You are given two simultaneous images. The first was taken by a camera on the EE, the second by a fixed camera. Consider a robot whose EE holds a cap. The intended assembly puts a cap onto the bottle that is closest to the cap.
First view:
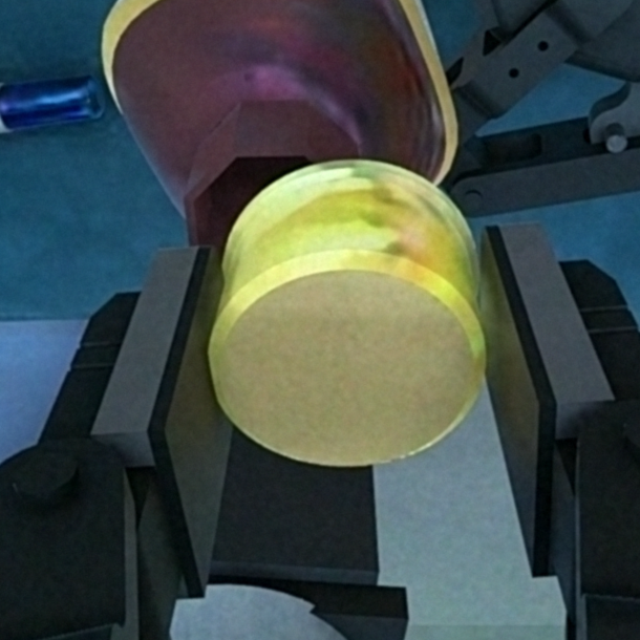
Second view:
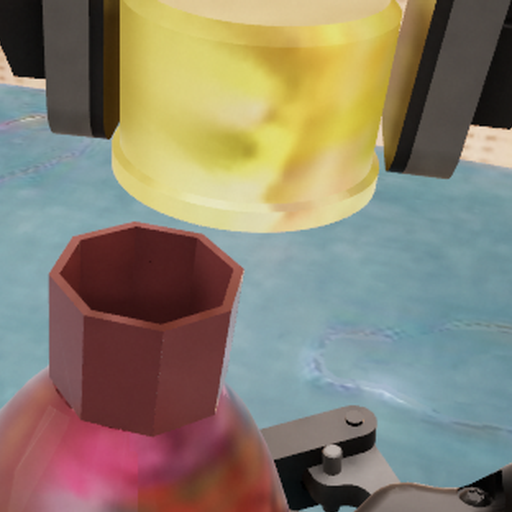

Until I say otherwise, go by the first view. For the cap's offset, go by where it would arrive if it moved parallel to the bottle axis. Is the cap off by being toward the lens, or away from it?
Toward the lens, 2.5 mm.
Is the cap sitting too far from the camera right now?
No
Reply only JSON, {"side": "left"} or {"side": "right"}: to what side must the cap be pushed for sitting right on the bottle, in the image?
{"side": "left"}
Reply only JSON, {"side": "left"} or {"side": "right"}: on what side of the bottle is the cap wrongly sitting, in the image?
{"side": "right"}
